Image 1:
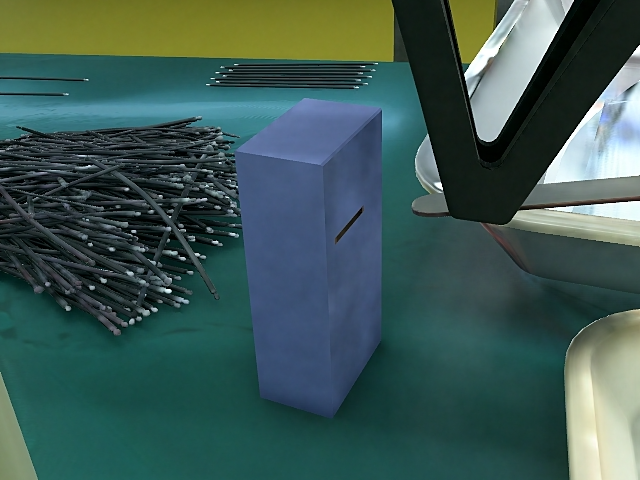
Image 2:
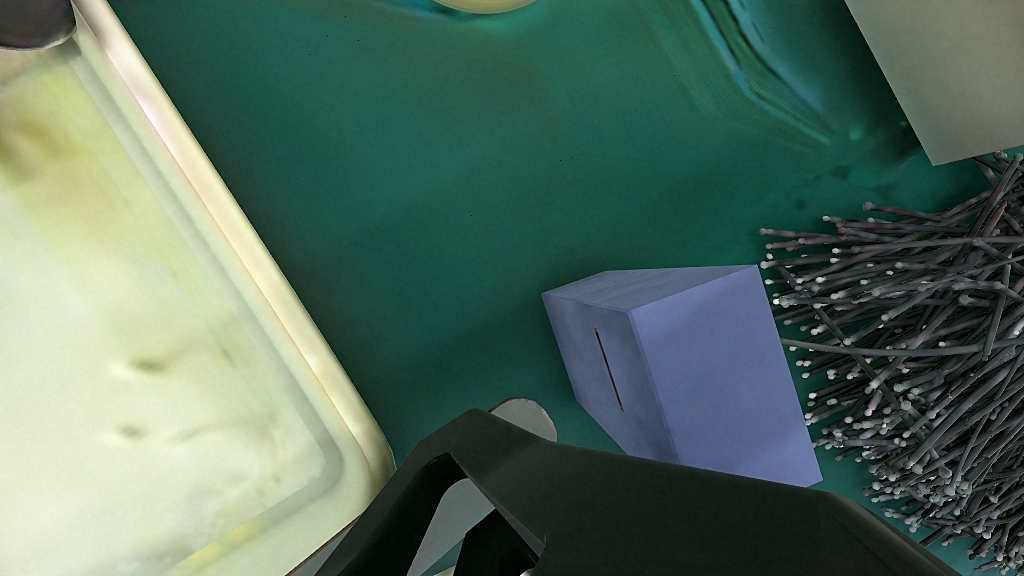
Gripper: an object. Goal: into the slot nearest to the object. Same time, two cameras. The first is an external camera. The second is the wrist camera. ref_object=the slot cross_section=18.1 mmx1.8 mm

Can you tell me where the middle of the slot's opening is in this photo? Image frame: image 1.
(349, 224)
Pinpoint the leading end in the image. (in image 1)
(411, 206)
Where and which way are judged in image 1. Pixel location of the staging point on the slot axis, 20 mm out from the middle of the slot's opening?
(419, 237)
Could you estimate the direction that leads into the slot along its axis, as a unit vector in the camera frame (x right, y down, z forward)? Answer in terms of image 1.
[-0.91, -0.18, 0.38]
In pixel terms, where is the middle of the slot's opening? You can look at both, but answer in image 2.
(608, 369)
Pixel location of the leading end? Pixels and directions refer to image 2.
(547, 414)
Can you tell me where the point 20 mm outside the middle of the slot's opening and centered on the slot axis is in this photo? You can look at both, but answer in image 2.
(525, 400)
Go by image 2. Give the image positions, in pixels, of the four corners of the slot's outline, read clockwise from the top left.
(595, 331), (597, 332), (622, 408), (619, 405)
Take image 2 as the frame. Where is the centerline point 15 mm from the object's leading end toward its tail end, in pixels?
(489, 463)
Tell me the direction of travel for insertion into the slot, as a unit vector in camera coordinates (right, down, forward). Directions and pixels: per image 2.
[0.94, -0.33, 0.10]
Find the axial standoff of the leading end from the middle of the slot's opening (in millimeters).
17
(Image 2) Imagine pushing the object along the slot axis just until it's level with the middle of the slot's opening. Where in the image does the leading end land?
(623, 385)
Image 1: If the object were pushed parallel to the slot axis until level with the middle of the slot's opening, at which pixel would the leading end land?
(351, 196)
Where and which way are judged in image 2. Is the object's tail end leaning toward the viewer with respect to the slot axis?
yes
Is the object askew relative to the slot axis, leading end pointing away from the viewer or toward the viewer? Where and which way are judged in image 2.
away
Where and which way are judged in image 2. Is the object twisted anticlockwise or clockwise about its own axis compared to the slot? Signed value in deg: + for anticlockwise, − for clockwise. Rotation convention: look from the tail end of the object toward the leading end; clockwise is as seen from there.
-9
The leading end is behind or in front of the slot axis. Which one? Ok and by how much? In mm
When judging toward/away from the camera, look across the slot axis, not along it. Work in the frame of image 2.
7 mm in front
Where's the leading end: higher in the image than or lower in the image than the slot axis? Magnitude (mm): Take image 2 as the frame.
4 mm lower
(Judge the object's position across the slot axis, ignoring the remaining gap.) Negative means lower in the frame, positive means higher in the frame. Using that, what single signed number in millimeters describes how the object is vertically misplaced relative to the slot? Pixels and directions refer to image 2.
-4 mm
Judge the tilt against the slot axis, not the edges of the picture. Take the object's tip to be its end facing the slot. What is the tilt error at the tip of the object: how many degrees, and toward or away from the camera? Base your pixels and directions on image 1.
11° toward the camera
